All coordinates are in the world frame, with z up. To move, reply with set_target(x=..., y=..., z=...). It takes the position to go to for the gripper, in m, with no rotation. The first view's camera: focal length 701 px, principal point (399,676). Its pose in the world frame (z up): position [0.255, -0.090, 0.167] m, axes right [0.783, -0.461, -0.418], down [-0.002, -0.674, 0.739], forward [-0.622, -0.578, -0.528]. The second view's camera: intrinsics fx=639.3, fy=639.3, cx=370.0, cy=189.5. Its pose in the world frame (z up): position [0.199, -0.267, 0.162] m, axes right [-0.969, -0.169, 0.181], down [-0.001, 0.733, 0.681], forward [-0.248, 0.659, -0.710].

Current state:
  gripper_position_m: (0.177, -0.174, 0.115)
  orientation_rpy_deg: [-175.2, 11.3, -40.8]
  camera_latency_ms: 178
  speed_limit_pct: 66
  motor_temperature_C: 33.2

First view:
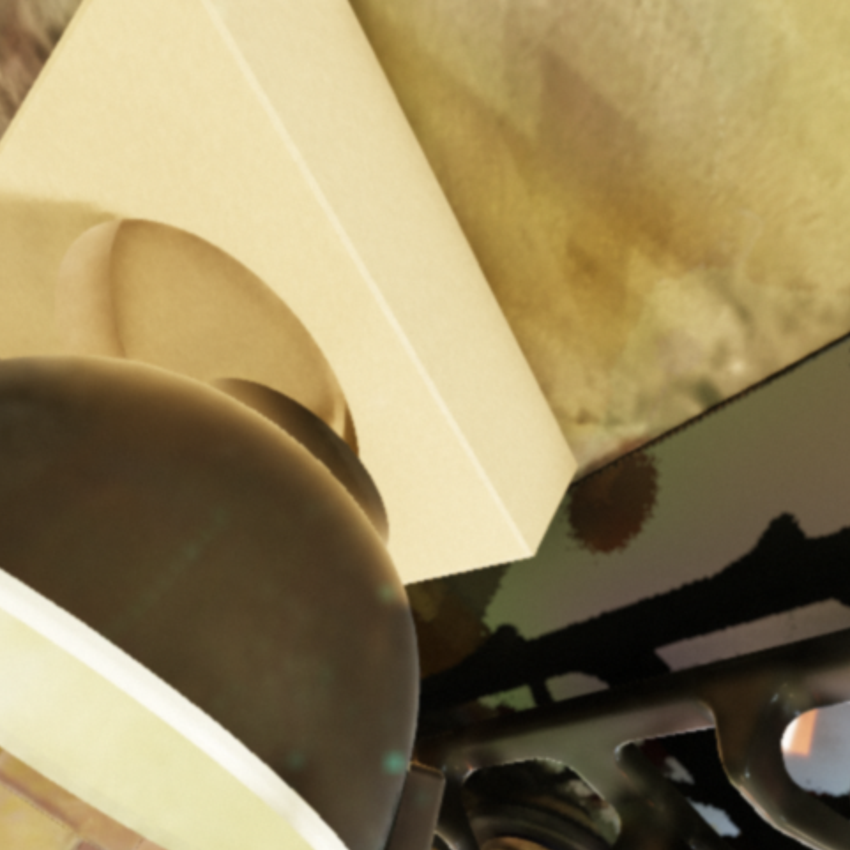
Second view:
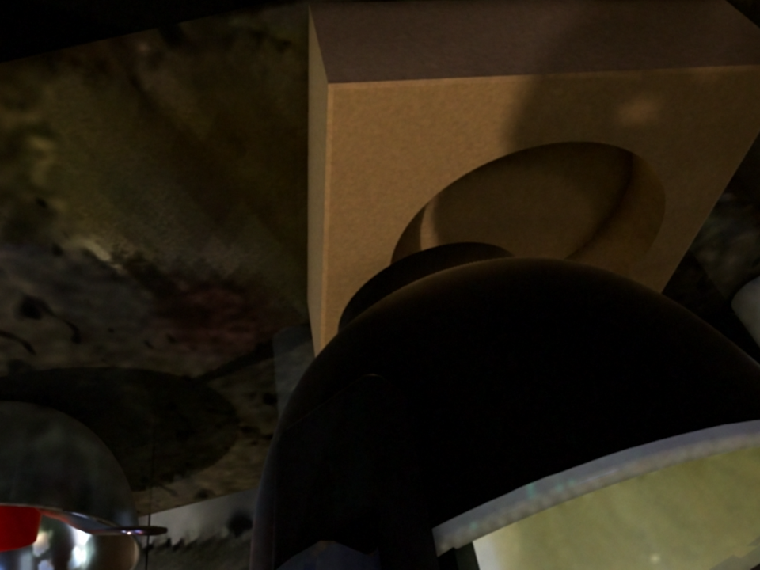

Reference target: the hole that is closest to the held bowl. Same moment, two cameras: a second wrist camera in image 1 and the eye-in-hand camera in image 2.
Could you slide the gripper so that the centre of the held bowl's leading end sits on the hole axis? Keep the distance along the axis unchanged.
set_target(x=0.135, y=-0.162, z=0.115)

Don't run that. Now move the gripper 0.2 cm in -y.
set_target(x=0.177, y=-0.176, z=0.115)
